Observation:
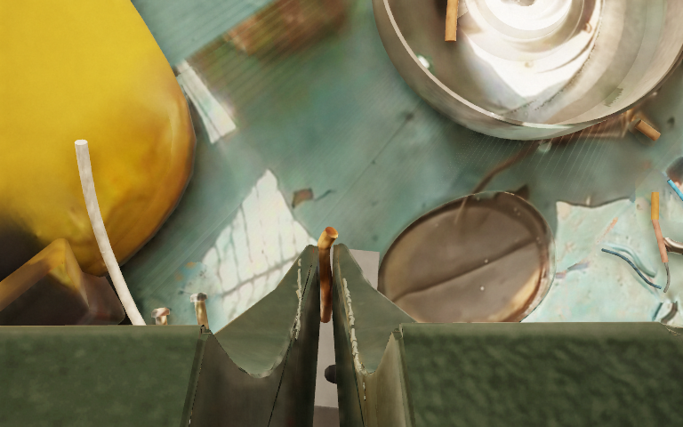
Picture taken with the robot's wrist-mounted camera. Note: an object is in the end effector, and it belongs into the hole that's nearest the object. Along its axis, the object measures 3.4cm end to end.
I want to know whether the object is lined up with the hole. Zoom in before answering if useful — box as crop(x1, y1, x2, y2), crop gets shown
crop(210, 197, 440, 427)
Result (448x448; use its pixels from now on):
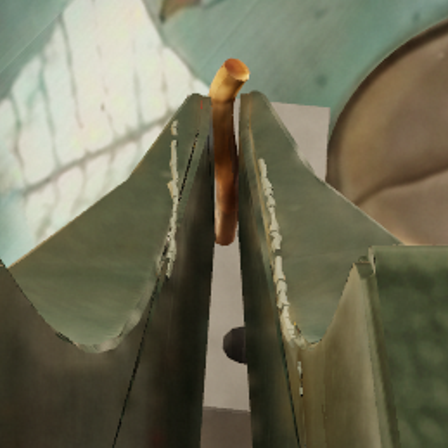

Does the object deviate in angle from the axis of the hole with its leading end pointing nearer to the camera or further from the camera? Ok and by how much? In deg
0.9° nearer

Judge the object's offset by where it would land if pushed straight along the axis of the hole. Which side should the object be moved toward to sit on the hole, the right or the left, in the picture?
right

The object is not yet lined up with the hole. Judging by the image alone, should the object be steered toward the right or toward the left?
Toward the right

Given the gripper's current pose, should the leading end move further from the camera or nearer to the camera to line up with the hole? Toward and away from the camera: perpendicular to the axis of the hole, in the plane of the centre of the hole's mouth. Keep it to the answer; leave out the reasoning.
nearer
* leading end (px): [223, 237]
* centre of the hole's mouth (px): [246, 345]
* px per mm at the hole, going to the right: 6.4
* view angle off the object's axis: 39.7°
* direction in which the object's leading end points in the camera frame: [-0.02, 0.76, 0.64]
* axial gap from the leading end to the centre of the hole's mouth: 23.1 mm
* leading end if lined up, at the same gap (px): [251, 253]
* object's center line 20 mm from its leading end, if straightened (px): [226, 142]
